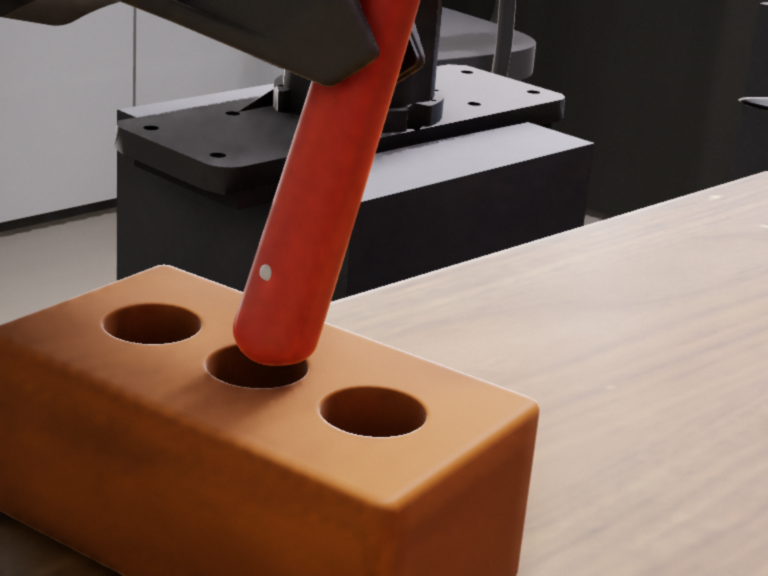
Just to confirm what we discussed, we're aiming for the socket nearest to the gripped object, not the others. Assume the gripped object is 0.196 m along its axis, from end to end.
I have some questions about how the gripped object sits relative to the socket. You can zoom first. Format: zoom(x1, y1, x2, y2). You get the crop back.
zoom(50, 90, 480, 520)
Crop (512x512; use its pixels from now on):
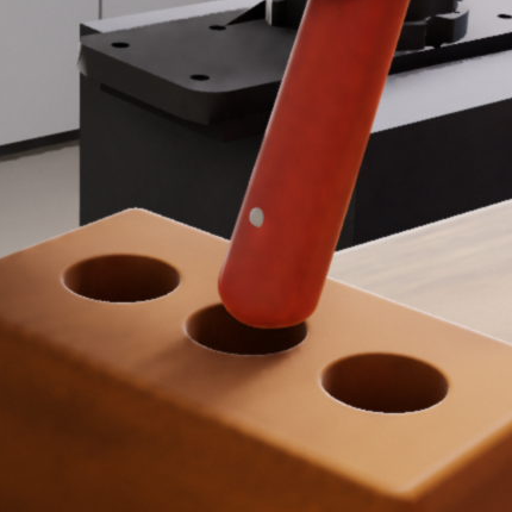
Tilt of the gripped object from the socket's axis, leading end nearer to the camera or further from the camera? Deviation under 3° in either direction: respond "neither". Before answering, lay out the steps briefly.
If it were straight, the gripped object would be seen about 65° from end-on
It's seen about 69° from end-on
Its upper end leans 69 - 65 = 4° further from the camera, so its leading end points nearer to the camera
Answer: Nearer
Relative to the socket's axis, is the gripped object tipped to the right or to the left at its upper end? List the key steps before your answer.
Leading end at (258, 321)
30 mm back along its center line: (301, 149)
If it were straight, that would be at (266, 148)
The difference has a component of 34.8 px to the right
At about 6.37 px/mm, that's 34.8 / 6.37 = 5.5 mm
Its upper end leans asin(5.5 / 30) = 11° that way, so its leading end points to the left
Answer: Right
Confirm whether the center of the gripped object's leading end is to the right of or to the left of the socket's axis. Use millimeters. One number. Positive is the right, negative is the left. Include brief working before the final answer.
Leading end at (258, 321), socket at (246, 327)
Gap along the axis ≈ 1.9 mm
Pushed straight in, it lands at (258, 331)
Its miss has a component of 11.7 px to the right
Scale that way ≈ 6.12 px/mm
Offset = 11.7 / 6.12 = 1.9 mm
Answer: 1.9
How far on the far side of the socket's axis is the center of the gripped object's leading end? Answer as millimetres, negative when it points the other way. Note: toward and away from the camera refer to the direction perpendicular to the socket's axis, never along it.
-1.5
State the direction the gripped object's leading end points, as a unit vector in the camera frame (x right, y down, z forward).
[-0.25, 0.92, 0.29]
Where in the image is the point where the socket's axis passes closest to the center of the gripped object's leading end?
(247, 317)
